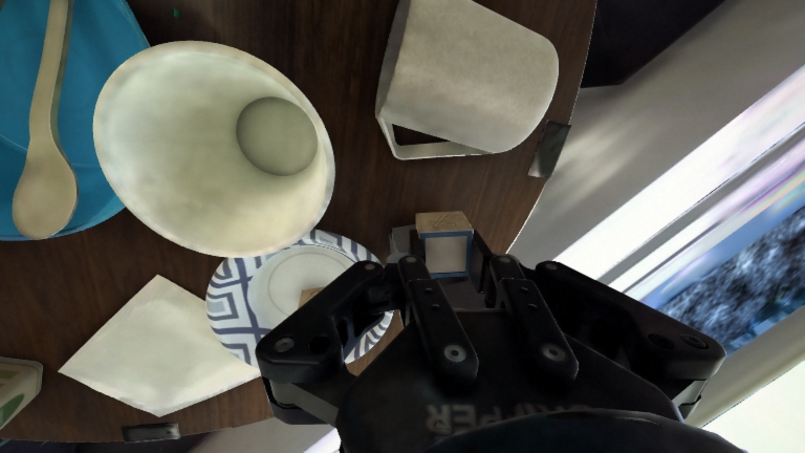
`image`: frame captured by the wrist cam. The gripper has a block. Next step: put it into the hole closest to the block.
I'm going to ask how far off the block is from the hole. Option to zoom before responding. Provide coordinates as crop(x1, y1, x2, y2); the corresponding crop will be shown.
crop(350, 170, 530, 350)
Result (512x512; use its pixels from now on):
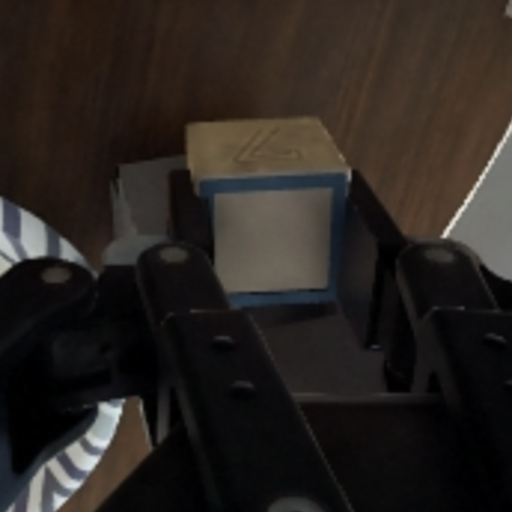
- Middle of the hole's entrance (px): x=258, y=277
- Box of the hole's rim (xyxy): [182, 223, 343, 339]
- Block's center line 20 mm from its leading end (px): x=262, y=188
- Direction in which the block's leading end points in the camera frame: [0.04, 0.92, 0.40]
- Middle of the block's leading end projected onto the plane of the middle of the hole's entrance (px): x=257, y=335

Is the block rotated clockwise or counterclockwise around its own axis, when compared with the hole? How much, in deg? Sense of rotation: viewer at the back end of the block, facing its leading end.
Clockwise, 9°

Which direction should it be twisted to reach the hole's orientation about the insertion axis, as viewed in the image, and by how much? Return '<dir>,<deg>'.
counterclockwise,9

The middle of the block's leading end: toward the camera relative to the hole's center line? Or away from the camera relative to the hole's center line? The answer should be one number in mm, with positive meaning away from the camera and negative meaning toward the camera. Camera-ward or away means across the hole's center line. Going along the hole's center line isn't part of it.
-18.8

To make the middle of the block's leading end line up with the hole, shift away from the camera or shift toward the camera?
Away

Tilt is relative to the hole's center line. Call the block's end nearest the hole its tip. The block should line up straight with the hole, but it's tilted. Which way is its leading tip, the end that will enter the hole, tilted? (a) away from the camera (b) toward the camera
b

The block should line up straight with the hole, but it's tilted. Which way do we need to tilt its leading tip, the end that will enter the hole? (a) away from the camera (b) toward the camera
a

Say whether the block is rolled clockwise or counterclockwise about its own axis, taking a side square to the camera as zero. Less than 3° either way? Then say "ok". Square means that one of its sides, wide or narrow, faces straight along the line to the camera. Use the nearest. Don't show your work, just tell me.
Counterclockwise

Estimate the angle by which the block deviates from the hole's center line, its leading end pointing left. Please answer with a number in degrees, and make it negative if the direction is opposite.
-2
